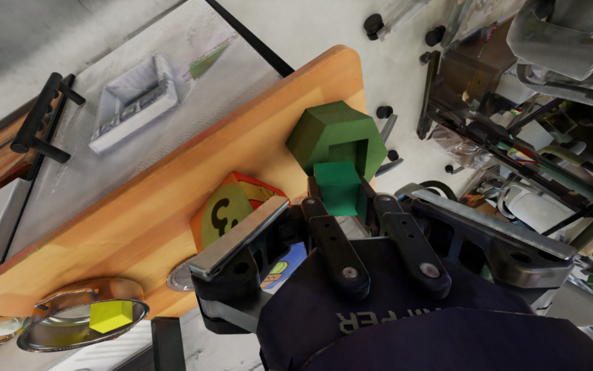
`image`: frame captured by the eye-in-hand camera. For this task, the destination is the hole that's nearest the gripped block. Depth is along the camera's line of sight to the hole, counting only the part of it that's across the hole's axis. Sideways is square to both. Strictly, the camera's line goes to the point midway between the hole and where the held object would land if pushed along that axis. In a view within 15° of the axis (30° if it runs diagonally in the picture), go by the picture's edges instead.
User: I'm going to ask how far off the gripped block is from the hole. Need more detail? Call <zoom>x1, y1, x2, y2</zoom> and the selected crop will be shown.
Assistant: <zoom>260, 100, 400, 240</zoom>
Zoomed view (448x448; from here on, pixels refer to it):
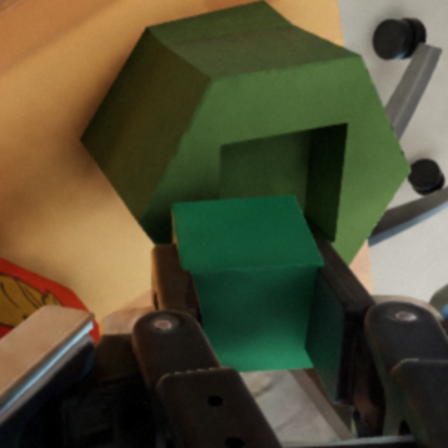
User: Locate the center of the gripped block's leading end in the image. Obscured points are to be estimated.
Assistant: (231, 249)
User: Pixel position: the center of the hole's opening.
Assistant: (281, 196)
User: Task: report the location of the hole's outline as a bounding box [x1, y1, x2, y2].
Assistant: [218, 122, 348, 266]
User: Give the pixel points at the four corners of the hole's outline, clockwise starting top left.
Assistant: (220, 144), (348, 122), (335, 242), (218, 266)
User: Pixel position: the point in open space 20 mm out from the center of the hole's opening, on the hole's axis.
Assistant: (320, 231)
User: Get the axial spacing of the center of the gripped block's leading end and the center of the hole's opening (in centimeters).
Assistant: 0.9 cm
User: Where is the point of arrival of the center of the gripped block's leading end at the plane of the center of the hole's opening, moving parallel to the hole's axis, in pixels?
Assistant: (217, 232)
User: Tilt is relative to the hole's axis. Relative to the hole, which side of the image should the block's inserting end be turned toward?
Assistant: Left
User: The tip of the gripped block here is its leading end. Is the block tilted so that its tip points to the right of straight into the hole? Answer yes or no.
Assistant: yes
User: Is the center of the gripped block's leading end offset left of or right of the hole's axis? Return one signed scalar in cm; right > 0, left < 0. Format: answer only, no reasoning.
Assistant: -1.8
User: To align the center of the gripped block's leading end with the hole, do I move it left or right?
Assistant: right
